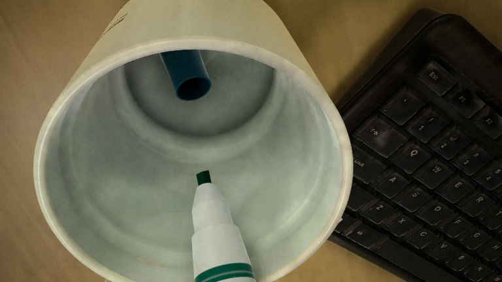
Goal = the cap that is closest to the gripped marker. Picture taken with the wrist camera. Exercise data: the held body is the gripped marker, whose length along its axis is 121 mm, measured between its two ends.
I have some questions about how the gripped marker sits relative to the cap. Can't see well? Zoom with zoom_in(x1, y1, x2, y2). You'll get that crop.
zoom_in(40, 20, 300, 280)
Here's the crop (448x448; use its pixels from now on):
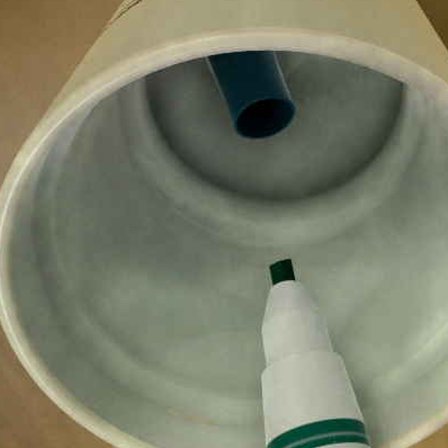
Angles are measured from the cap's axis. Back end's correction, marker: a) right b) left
a
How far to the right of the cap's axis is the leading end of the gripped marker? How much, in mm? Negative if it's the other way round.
-7.1
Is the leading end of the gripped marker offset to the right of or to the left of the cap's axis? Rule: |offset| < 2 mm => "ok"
left
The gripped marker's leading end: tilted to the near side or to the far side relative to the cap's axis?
far side
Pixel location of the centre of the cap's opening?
(264, 118)
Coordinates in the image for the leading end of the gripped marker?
(281, 258)
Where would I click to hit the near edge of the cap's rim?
(258, 100)
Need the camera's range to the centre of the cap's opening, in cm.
17.2 cm
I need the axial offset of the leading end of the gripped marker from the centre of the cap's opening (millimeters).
34.6 mm
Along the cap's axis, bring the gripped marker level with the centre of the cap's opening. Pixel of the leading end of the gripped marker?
(235, 129)
